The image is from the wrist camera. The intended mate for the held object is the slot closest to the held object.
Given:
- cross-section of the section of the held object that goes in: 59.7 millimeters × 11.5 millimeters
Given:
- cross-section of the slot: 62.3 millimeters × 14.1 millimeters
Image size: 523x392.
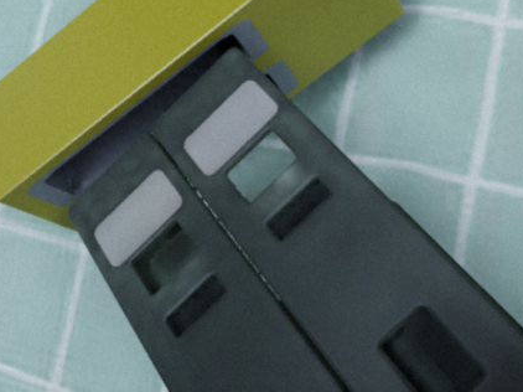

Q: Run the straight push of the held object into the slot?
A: Not yet. Swing the held object's back end 8° to the left, pivoting on its leading end. Then slide it straight in.
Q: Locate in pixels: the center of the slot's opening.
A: (147, 119)
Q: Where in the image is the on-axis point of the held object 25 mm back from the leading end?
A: (210, 204)
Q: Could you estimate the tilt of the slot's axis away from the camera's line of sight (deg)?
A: 53
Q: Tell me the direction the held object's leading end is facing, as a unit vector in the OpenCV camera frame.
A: [-0.53, -0.61, 0.60]
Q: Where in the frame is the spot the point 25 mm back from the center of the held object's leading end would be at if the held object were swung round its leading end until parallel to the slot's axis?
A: (198, 212)
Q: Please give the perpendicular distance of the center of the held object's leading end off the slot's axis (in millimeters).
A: 0
